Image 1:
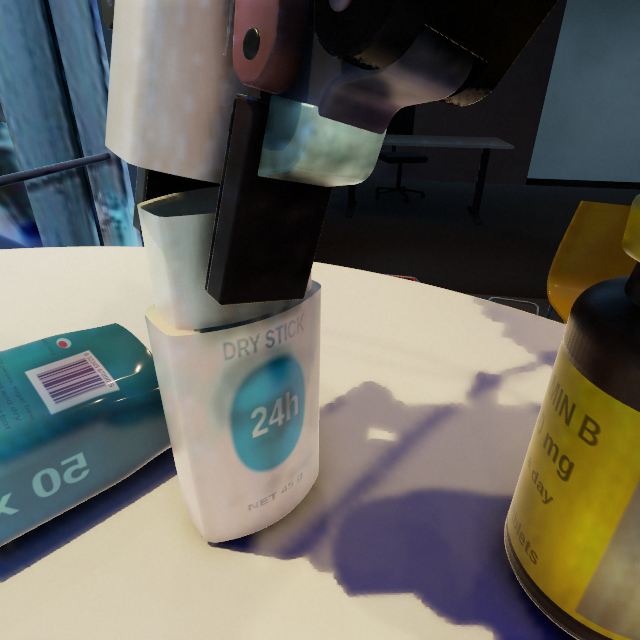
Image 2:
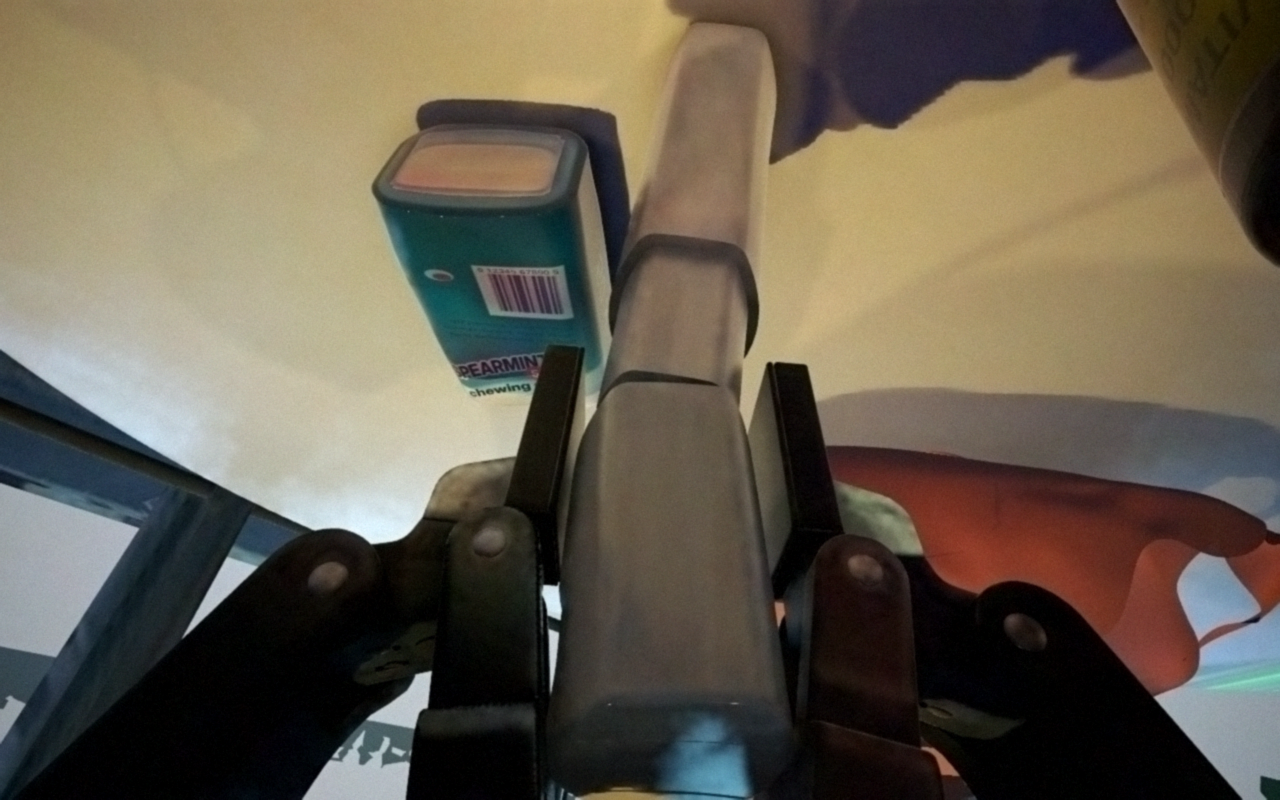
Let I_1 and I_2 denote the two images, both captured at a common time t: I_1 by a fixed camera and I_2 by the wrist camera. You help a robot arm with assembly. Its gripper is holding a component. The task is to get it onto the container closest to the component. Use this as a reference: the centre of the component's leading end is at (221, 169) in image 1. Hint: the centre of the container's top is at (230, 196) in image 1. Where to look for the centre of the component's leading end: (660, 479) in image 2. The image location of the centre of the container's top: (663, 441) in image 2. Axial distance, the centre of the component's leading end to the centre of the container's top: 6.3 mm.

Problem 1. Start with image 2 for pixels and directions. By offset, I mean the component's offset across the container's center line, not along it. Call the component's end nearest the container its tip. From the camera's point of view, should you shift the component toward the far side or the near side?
The near side
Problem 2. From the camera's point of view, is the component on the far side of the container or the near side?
The far side
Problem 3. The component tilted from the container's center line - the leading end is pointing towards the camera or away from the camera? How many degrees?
away, 13°
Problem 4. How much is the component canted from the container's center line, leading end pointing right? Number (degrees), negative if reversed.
-8
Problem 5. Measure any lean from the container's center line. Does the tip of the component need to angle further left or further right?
Further right
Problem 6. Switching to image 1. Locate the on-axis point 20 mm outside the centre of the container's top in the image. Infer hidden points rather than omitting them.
(221, 100)
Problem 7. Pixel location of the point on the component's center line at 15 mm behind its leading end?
(233, 97)
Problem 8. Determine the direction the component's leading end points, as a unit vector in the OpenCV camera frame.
[-0.27, 0.86, 0.42]
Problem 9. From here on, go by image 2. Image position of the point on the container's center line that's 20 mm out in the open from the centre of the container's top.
(645, 554)
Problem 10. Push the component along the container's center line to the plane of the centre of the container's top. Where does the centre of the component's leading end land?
(665, 447)
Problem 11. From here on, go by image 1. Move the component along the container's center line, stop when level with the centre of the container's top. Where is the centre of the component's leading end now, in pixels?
(223, 198)
